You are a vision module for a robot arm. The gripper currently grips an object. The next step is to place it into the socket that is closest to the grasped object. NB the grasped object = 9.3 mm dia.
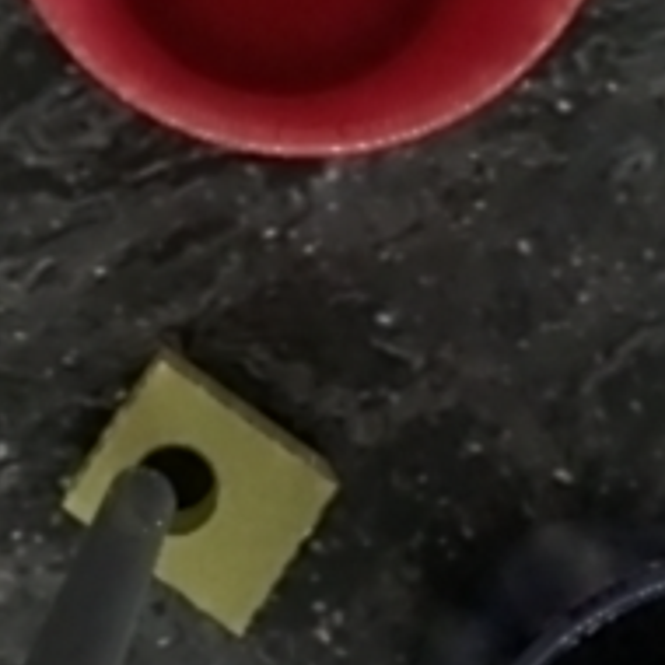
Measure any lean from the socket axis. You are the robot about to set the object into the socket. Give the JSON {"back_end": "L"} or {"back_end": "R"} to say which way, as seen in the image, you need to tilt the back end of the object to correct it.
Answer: {"back_end": "R"}

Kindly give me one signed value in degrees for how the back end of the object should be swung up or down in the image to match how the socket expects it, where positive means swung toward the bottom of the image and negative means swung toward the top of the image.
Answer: -6°

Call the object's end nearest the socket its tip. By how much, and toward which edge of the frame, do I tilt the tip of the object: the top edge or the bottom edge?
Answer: 6° toward the bottom edge

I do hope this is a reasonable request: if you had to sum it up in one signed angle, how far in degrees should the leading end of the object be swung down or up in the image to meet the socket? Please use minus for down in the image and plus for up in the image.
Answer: -6°

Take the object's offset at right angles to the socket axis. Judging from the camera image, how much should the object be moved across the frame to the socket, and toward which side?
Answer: 4.5 mm toward the right
